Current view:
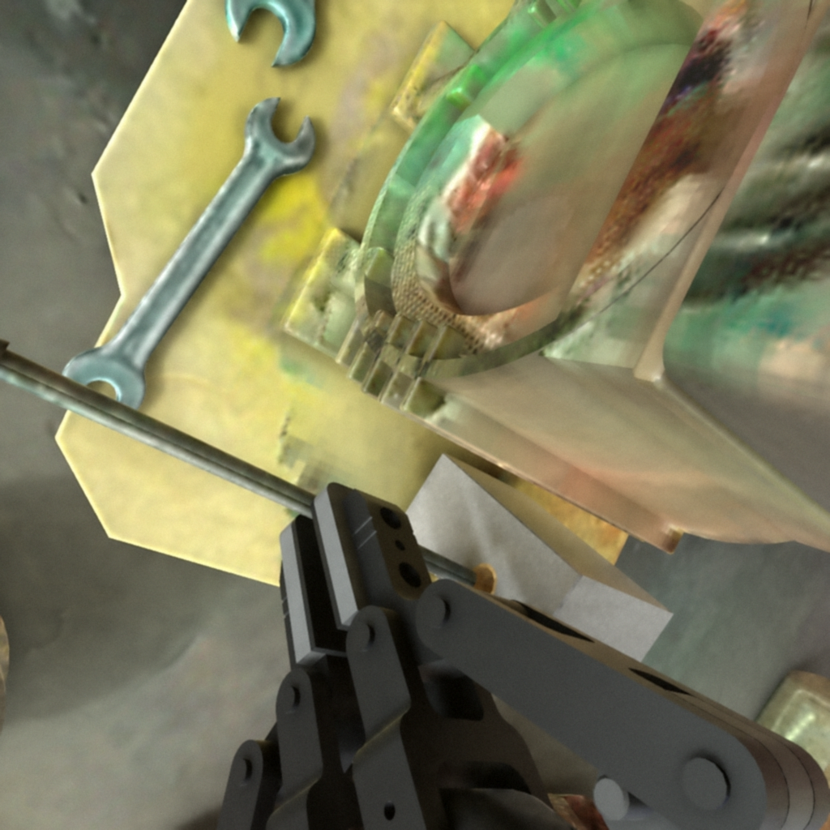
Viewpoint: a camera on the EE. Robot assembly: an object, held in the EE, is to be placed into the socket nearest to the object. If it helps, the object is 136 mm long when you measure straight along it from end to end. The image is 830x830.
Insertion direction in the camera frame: [0.74, 0.39, 0.54]
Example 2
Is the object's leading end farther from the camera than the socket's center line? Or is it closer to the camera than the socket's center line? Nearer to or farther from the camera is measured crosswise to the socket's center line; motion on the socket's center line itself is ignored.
Farther
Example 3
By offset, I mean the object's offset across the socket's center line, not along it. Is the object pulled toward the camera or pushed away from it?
pushed
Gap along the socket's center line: 0.2 mm
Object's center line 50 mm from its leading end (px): x=339, y=519
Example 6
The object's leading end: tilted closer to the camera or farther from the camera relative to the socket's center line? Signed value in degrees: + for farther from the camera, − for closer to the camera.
0
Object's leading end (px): x=469, y=579
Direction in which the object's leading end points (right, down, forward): [0.72, 0.45, 0.53]
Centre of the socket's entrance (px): x=480, y=584
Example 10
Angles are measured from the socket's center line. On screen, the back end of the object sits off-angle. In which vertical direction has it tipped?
Up
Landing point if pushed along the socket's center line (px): x=470, y=579
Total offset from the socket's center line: 4.8 mm
